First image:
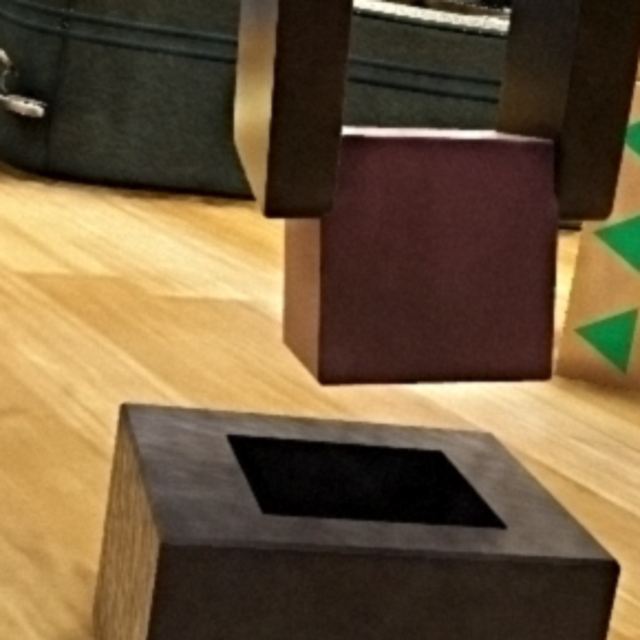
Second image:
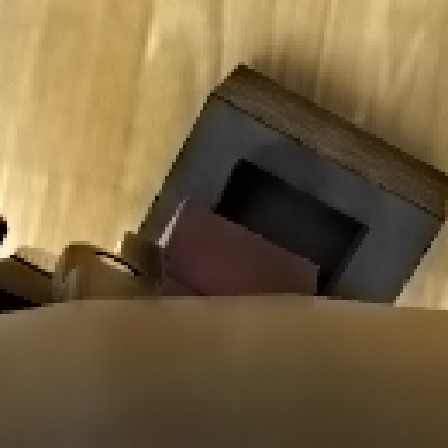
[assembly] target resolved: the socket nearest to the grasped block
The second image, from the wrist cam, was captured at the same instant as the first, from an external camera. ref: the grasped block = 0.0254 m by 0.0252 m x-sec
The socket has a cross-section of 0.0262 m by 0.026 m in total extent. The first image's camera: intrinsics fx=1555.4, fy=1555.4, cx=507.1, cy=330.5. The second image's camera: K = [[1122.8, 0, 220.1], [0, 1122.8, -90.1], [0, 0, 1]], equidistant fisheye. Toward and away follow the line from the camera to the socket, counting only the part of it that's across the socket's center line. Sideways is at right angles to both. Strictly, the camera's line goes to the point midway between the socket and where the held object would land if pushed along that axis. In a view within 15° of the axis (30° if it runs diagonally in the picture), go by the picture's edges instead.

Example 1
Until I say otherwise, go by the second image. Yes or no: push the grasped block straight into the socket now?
No. Tilt the grasped block's tail end 6.7° to the left and 5.2° nearer to the camera, pivoting on its leading end. Twist it 2.2° anticlockwise, as seen from its tail end. Shift the grasped block 5.2 mm to the right and 5.1 mm nearer to the camera. Then push it straight in.
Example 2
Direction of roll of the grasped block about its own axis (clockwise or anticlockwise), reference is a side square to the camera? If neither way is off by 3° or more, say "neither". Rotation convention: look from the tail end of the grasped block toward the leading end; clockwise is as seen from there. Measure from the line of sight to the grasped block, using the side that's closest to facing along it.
Clockwise
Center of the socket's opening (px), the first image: (360, 479)
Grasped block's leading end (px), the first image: (411, 362)
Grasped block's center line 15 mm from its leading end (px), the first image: (414, 229)
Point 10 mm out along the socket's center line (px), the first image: (375, 392)
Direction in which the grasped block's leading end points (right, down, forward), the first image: [-0.04, 0.99, 0.16]
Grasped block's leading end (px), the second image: (218, 286)
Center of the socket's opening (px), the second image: (270, 251)
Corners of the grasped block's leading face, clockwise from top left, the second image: (186, 195), (320, 266), (248, 370), (121, 303)
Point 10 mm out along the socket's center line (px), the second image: (261, 271)
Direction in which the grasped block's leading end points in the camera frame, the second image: [0.14, -0.19, 0.97]
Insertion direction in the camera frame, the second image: [0.21, -0.06, 0.98]
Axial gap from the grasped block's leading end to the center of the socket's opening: 12.5 mm
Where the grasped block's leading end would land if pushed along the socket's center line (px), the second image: (233, 260)
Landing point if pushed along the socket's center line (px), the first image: (393, 467)
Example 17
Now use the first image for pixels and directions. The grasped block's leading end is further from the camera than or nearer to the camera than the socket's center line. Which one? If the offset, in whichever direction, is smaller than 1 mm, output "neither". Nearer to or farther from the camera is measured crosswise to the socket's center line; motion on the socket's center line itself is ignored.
Further
